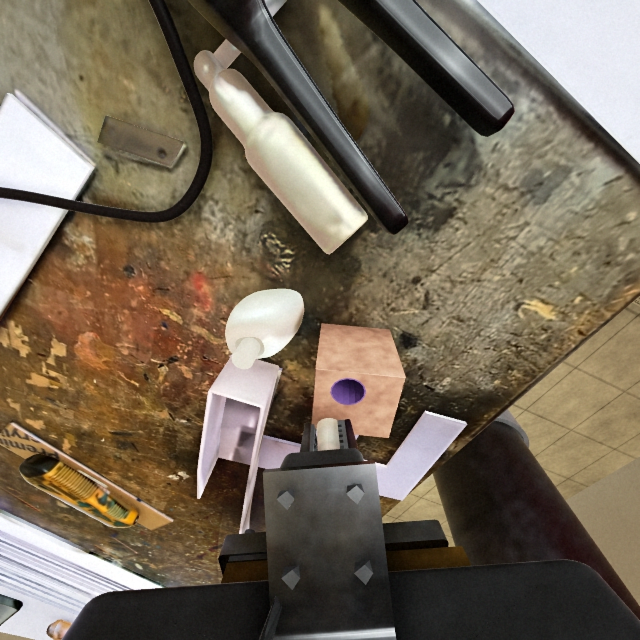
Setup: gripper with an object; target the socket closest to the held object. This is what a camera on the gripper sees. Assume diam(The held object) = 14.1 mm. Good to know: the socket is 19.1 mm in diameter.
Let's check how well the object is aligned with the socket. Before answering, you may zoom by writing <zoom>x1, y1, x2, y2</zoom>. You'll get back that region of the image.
<zoom>280, 360, 390, 470</zoom>
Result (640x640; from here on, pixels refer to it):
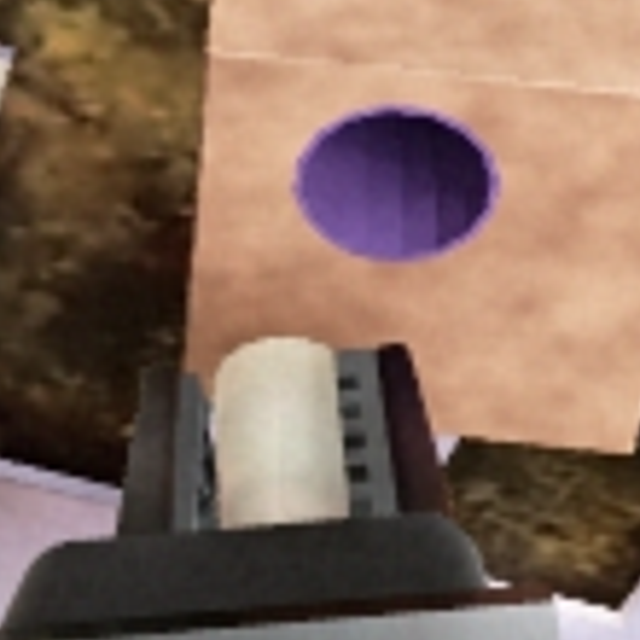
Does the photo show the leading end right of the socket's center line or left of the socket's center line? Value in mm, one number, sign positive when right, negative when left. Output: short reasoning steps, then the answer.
Leading end at [283, 389], socket at [395, 186]
Gap along the axis ≈ 11.4 mm
Pushed straight in, it lands at [287, 302]
Its miss has a component of 107.4 px left
Scale that way ≈ 9.53 px/mm
Offset = 107.4 / 9.53 = 11.3 mm
Final answer: -11.3
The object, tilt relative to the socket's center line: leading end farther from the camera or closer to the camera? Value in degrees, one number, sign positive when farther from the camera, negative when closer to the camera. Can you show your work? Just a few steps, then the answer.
If it were straight, the object would be seen about 50° from end-on
It's seen about 47° from end-on
Its back end leans 50 - 47 = 3° closer to the camera, so its leading end points farther from the camera
Final answer: 3
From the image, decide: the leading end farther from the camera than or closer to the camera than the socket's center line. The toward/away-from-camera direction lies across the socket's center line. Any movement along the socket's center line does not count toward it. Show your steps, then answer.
Leading end at [283, 389], socket at [395, 186]
Gap along the axis ≈ 11.4 mm
Pushed straight in, it lands at [287, 302]
Its miss has a component of 120.0 px farther from the camera
Scale that way ≈ 7.07 px/mm
Offset = 120.0 / 7.07 = 17.0 mm
Final answer: farther
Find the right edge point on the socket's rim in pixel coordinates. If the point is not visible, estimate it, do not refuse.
[491, 188]
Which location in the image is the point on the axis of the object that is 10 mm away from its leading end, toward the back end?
[286, 471]
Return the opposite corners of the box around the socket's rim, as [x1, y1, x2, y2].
[302, 113, 489, 255]
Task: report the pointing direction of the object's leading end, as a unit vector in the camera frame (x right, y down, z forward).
[0.00, -0.42, 0.91]
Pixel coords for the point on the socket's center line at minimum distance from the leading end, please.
[398, 269]
